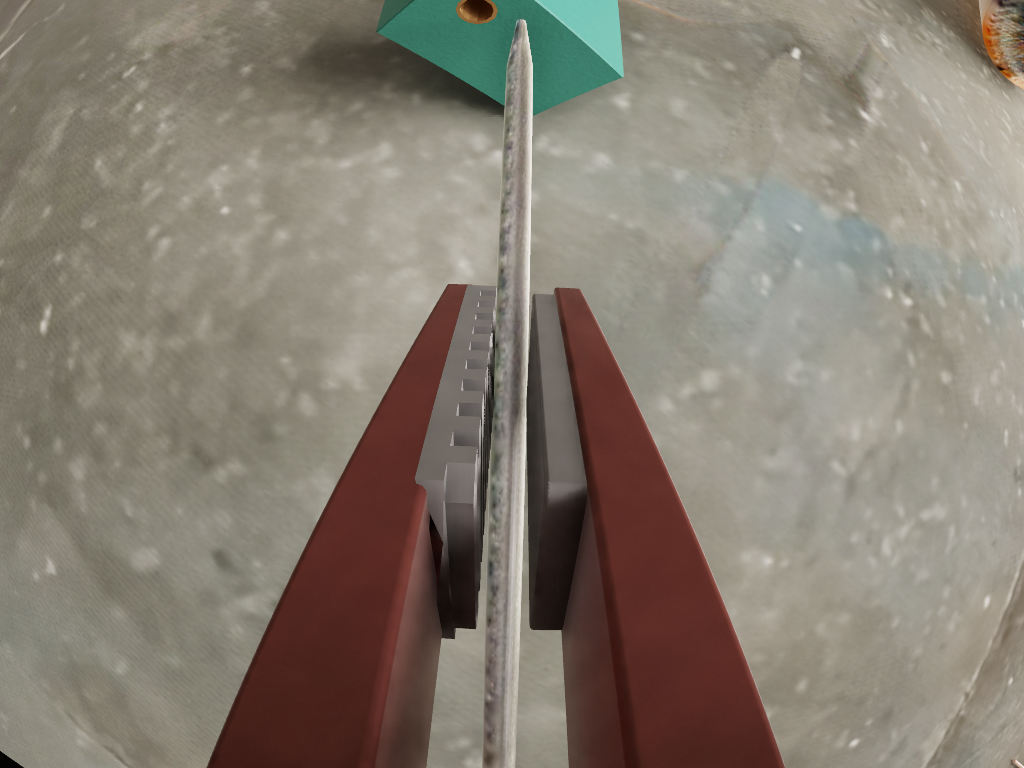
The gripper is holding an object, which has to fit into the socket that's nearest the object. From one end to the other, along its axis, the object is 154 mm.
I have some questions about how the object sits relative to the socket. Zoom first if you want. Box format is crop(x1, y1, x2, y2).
crop(430, 0, 650, 220)
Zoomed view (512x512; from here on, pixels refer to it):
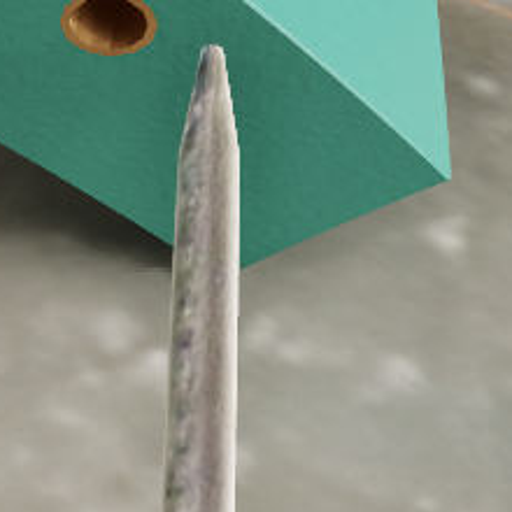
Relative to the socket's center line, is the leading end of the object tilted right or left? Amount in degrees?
1 deg left
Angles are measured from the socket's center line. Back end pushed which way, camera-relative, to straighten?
Away from the camera.
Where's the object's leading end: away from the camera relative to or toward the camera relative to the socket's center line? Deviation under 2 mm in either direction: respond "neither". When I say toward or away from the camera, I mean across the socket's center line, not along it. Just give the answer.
toward
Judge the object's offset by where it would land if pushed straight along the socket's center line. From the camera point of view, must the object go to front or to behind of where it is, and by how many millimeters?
To behind, 2.9 mm
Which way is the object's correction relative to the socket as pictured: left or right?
Left
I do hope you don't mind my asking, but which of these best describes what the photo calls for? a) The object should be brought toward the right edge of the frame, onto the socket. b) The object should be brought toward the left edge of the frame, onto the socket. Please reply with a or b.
b
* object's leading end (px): (212, 52)
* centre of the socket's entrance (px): (108, 23)
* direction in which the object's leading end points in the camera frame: [0.03, -0.99, 0.14]
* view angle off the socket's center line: 43 deg
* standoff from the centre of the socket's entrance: 6.0 mm
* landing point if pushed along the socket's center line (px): (215, 11)
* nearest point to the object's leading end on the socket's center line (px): (103, 64)
